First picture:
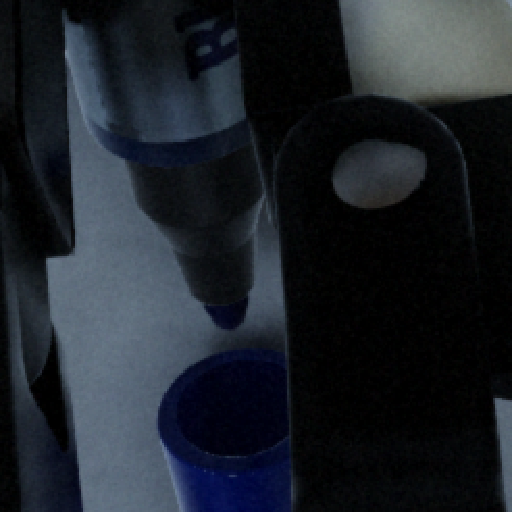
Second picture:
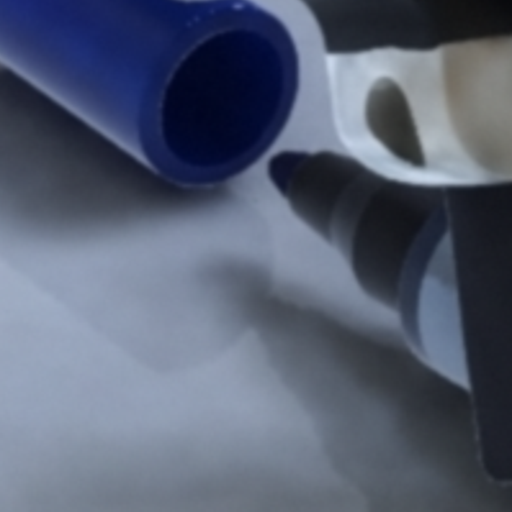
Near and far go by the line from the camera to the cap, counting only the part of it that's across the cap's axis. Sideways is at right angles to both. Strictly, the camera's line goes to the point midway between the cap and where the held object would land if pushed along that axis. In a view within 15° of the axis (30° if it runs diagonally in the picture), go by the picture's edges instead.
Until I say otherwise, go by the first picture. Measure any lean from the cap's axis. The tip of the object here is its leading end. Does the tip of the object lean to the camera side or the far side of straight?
It leans to the far side, by 5°.
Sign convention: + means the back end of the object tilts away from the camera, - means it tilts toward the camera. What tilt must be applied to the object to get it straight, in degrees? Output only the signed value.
+5
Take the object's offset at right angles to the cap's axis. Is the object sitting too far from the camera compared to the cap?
Yes
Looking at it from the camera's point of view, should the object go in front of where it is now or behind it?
front
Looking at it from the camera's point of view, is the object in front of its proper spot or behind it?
behind
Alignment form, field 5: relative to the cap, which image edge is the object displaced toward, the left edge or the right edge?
Right edge
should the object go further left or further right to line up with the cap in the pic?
further left
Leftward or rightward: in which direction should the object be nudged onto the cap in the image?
Leftward
